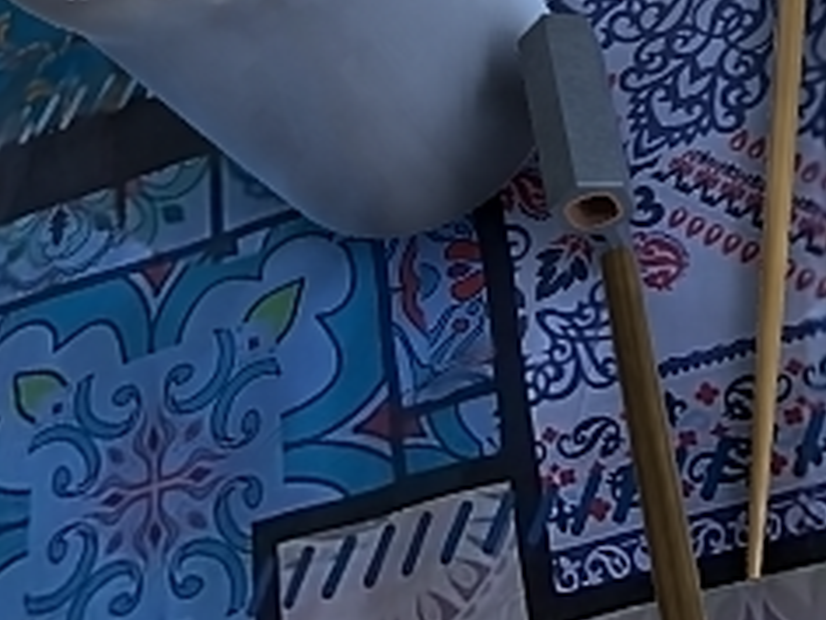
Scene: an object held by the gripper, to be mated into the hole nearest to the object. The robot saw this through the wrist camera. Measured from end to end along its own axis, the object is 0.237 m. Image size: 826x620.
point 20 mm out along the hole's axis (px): [610, 293]
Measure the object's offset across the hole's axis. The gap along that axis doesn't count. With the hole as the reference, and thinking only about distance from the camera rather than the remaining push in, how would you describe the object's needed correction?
Further from the camera
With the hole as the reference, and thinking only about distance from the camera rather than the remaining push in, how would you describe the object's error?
Closer to the camera than the target
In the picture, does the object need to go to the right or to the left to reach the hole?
It needs to go to the left.
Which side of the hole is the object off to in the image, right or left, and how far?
Right, 2.8 mm
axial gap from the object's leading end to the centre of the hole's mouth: 14.3 mm
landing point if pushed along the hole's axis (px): [605, 198]
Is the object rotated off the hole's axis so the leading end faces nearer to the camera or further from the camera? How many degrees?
11° further
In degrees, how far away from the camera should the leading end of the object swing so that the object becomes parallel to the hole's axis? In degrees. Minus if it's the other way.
-11
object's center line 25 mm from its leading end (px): [635, 355]
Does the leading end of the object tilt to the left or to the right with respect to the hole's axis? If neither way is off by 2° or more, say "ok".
ok
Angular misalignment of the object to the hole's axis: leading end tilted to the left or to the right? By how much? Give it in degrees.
1° right
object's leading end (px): [617, 257]
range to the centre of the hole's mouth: 21.6 cm
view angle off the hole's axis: 54°
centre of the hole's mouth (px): [593, 211]
